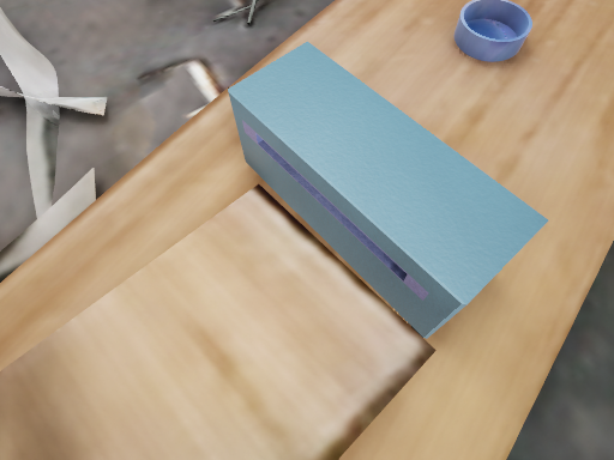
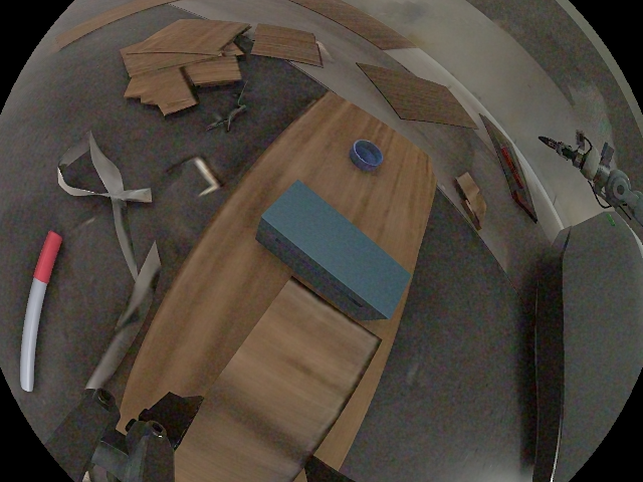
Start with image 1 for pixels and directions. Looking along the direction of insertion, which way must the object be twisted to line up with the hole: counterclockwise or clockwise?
clockwise

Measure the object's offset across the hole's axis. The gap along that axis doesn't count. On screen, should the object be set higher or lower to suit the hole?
higher

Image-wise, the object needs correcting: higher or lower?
Higher

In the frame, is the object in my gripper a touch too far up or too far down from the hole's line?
down

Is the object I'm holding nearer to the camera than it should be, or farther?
It's nearer than it should be.

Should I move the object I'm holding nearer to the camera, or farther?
I should move it farther.
